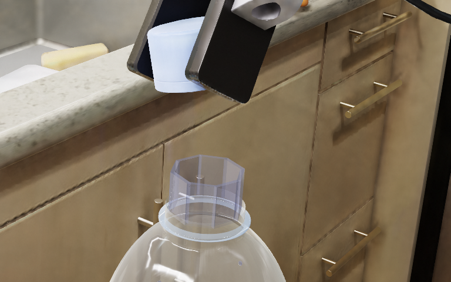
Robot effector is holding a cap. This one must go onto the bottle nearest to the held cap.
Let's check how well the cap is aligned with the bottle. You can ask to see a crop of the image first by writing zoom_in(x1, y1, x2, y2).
zoom_in(30, 10, 260, 240)
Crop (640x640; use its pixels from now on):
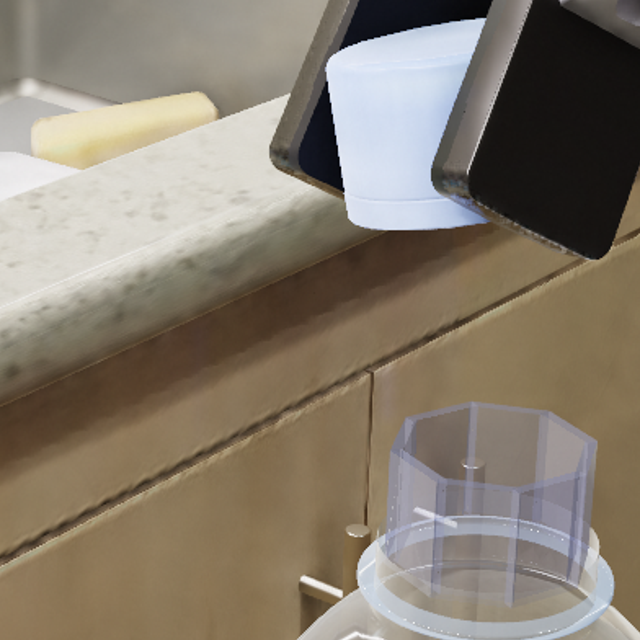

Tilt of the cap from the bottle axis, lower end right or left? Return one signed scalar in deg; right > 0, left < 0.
12

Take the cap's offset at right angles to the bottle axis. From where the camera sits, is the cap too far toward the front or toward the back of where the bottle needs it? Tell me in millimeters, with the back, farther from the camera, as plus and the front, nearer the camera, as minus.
+5 mm

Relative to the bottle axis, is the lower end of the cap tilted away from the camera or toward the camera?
Toward

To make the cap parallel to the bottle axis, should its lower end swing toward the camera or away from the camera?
Away
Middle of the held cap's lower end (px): [478, 197]
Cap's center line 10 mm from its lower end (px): [465, 112]
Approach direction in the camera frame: [-0.07, 0.91, 0.40]
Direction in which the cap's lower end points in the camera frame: [0.15, 0.96, 0.25]
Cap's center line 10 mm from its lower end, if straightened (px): [484, 114]
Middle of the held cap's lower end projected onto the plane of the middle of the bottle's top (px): [464, 425]
